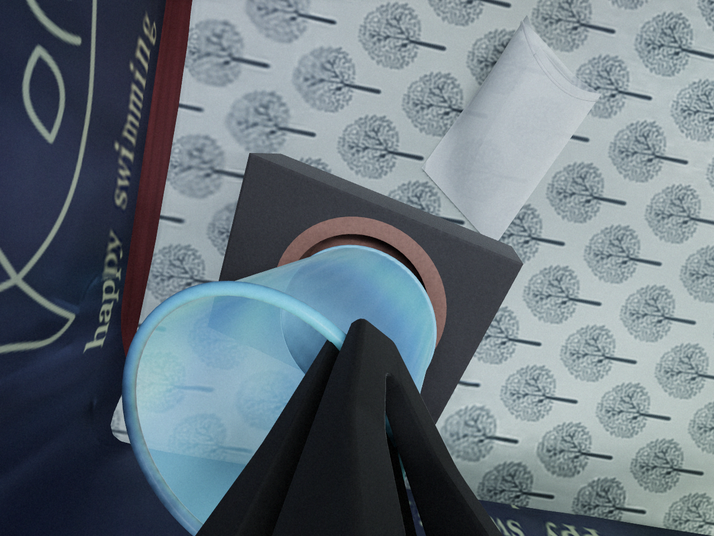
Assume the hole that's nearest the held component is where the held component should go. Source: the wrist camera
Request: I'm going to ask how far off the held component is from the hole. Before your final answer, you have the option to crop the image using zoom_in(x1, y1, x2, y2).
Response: zoom_in(200, 146, 590, 536)
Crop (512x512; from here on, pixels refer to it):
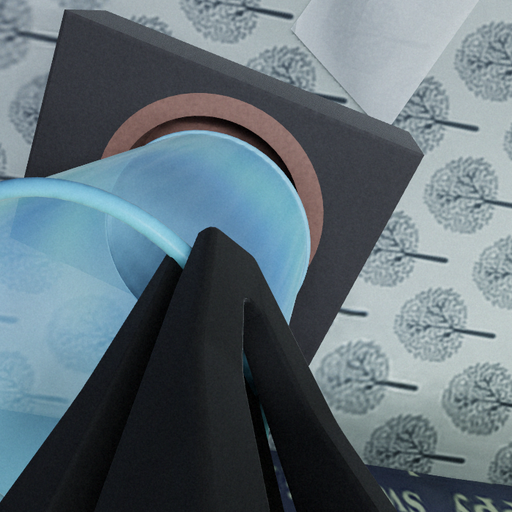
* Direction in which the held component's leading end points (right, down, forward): [0.31, -0.19, 0.93]
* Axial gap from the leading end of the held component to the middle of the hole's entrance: 30 mm
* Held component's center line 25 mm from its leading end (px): (179, 259)
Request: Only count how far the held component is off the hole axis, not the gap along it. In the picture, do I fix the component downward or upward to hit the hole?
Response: Fix it downward in the picture.
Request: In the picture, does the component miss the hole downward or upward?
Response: It misses upward in the picture.
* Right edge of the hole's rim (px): (300, 218)
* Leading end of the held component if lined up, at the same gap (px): (185, 236)
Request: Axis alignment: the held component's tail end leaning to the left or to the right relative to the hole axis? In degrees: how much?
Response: 4° left
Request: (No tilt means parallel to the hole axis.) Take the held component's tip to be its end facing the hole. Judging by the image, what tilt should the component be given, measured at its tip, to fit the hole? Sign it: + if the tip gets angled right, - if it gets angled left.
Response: -4°
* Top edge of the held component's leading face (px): (204, 129)
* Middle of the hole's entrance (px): (203, 209)
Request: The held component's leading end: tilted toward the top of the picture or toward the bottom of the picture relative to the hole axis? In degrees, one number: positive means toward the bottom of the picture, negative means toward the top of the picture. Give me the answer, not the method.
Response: 5
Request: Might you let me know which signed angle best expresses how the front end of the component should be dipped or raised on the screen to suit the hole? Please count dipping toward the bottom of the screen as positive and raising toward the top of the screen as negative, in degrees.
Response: -5°
